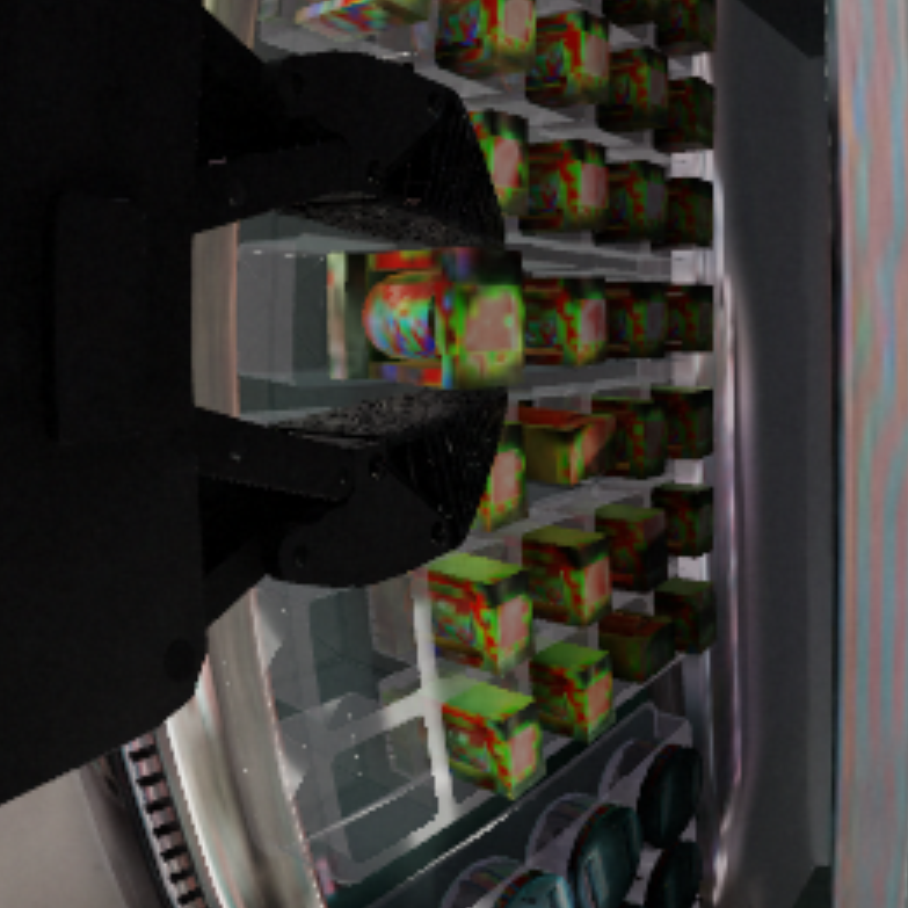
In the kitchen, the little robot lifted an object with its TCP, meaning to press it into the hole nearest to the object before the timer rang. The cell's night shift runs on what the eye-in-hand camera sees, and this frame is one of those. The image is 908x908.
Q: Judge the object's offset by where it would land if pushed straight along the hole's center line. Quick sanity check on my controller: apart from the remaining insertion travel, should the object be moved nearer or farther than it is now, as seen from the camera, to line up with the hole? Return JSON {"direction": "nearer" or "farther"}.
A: {"direction": "nearer"}

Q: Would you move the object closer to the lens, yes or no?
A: Yes

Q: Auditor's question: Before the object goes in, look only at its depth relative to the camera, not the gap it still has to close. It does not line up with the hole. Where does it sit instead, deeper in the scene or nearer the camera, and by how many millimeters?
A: Deeper in the scene, 4.8 mm

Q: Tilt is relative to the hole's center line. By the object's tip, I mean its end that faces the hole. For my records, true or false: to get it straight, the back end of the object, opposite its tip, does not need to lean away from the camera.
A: False
